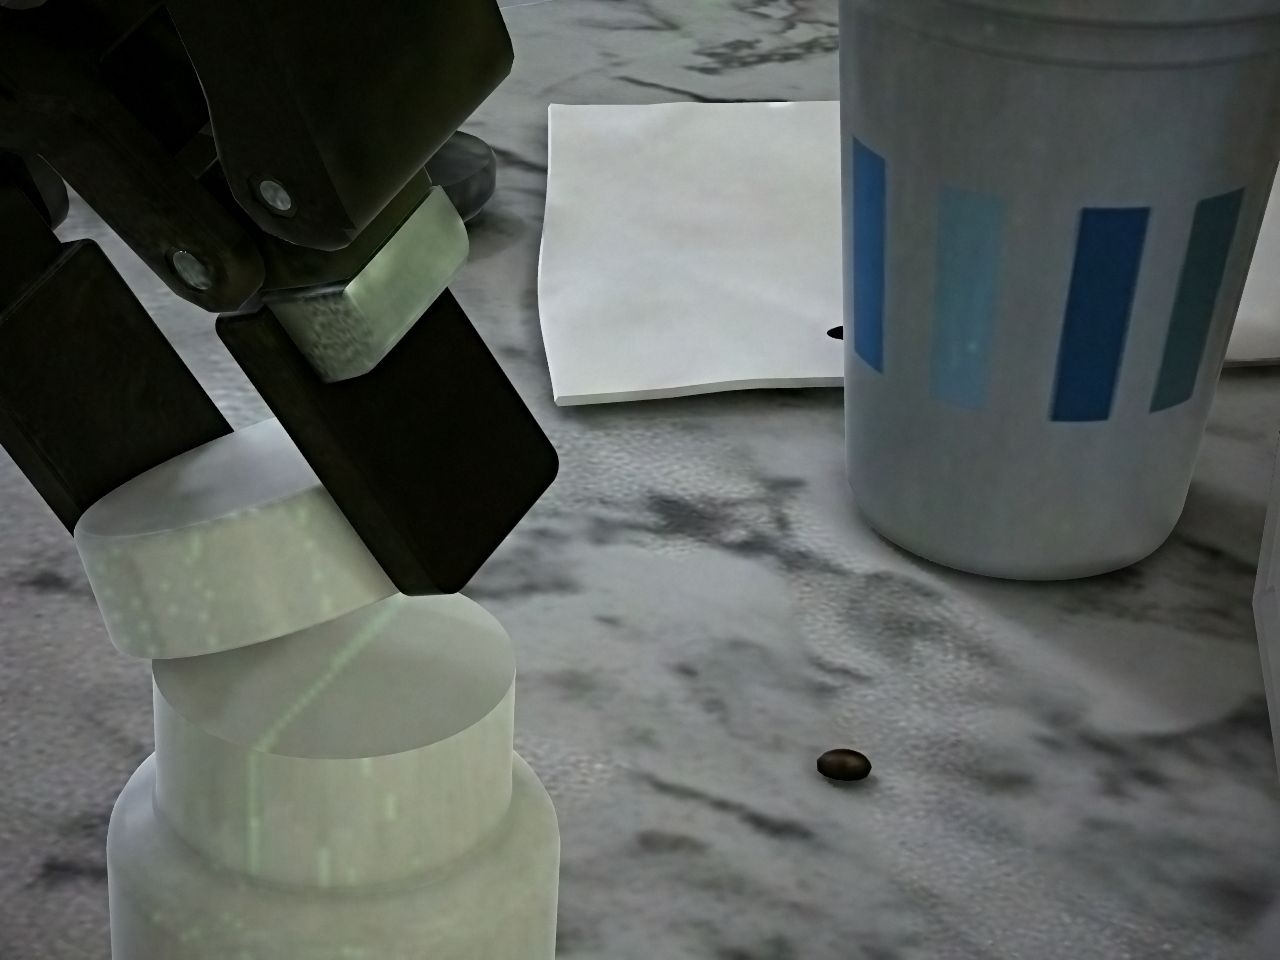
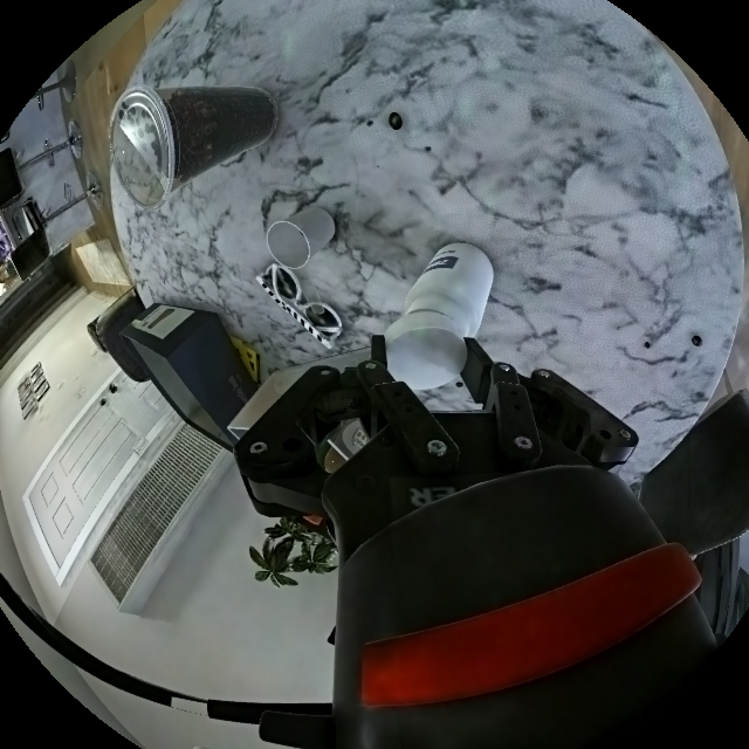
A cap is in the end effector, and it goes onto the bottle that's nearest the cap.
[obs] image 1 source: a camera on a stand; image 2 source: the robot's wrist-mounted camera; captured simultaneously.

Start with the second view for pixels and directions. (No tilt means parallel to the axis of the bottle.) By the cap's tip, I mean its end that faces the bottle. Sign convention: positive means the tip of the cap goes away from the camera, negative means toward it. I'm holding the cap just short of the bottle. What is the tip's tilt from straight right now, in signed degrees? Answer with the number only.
9
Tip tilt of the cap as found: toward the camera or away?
As found, the tip is tilted 9° away from the camera.
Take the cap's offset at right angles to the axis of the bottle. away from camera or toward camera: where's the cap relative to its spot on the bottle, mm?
toward camera, 3 mm
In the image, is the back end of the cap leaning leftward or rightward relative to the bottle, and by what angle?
Rightward, 24°
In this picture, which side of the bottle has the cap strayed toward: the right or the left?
It has strayed toward the left.
